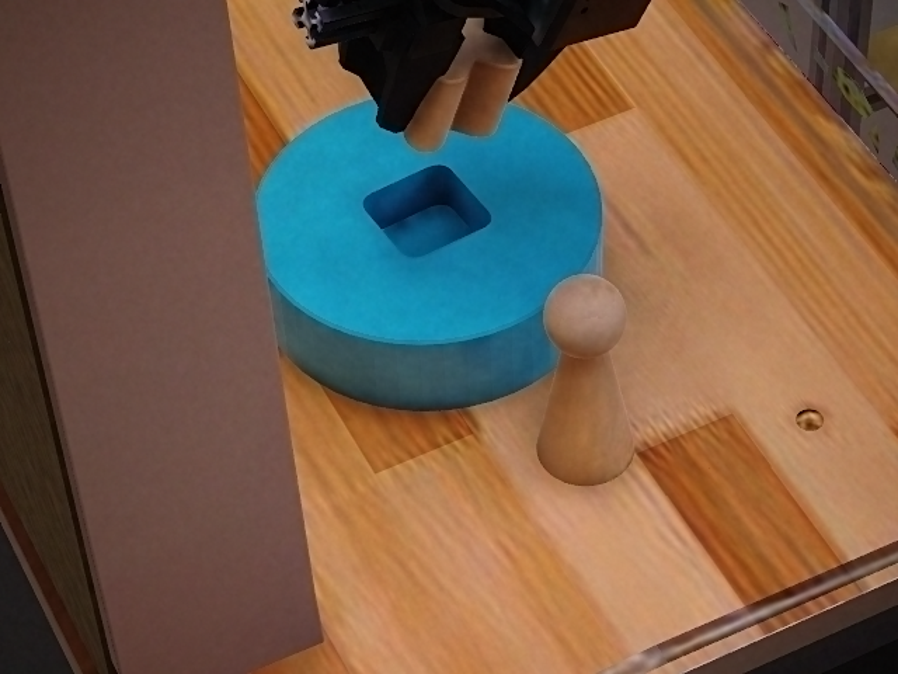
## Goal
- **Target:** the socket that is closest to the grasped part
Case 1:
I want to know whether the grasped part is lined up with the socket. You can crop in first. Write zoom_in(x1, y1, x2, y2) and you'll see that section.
zoom_in(290, 30, 600, 340)
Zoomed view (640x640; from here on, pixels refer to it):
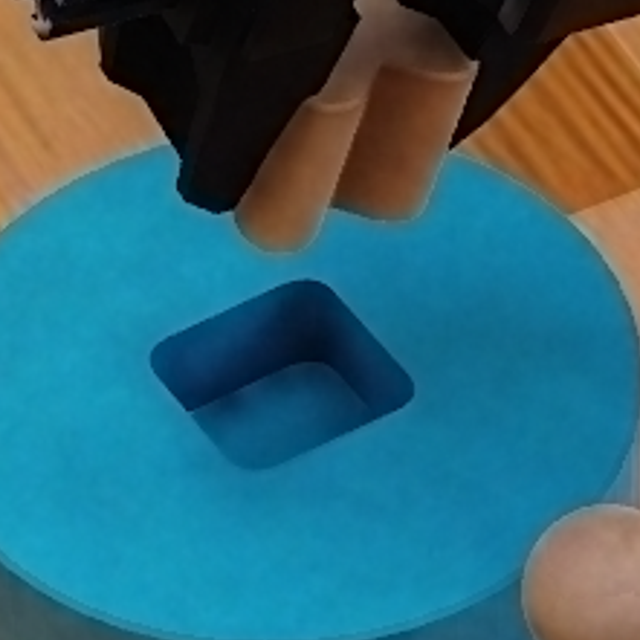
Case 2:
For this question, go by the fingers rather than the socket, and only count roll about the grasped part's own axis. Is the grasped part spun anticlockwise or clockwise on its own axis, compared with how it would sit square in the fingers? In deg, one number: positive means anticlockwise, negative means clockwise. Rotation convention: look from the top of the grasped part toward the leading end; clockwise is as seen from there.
1
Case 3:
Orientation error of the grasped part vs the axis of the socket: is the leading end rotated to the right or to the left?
left
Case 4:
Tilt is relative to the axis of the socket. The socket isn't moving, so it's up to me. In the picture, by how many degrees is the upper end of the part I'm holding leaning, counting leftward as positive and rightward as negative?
-17°
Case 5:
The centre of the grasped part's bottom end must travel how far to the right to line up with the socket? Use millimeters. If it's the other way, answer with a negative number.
-3.0
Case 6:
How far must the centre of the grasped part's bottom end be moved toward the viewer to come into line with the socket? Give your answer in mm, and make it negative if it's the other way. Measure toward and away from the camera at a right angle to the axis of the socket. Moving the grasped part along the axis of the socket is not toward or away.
-2.1
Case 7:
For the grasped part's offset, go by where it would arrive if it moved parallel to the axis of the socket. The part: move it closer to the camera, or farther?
Farther
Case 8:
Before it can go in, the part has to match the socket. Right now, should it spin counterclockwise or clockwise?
clockwise
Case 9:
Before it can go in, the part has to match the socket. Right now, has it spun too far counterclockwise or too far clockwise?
counterclockwise
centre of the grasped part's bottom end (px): (292, 163)
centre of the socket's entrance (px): (280, 373)
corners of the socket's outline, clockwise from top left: (136, 351), (314, 268), (427, 395), (246, 482)
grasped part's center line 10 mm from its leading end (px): (313, 104)
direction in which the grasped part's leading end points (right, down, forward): [-0.25, 0.64, 0.73]
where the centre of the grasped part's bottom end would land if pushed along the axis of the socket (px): (305, 383)
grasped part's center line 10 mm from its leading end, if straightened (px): (288, 102)
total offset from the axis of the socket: 3.7 mm
